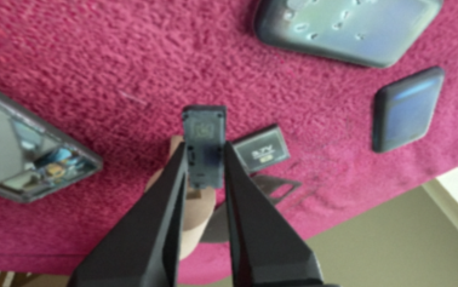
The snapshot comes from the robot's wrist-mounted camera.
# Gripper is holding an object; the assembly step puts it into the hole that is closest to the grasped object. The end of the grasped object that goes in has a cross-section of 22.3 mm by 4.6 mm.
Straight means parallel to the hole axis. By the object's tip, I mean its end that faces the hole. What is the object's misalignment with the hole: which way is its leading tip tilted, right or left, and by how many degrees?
Right, 14 degrees
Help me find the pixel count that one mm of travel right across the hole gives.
1.6
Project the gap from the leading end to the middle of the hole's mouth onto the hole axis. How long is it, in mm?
7 mm
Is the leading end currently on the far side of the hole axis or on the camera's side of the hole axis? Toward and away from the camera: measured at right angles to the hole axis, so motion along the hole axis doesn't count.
far side
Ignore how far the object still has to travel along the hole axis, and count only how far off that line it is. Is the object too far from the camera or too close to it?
Too far from the camera, by 6 mm.
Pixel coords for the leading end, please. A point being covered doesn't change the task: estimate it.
(206, 186)
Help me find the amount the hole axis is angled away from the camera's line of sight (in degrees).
29°
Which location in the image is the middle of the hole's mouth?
(181, 194)
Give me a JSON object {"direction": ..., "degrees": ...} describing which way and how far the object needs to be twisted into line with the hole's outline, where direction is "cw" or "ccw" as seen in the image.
{"direction": "ccw", "degrees": 14}
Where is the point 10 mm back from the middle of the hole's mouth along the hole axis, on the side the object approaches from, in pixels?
(183, 185)
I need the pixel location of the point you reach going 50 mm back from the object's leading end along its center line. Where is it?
(204, 131)
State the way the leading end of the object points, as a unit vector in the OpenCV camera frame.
[-0.05, 0.82, 0.58]
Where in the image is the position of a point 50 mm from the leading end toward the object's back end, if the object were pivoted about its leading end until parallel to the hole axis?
(227, 135)
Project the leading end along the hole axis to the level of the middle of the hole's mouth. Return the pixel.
(204, 192)
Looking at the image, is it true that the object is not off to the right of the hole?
No
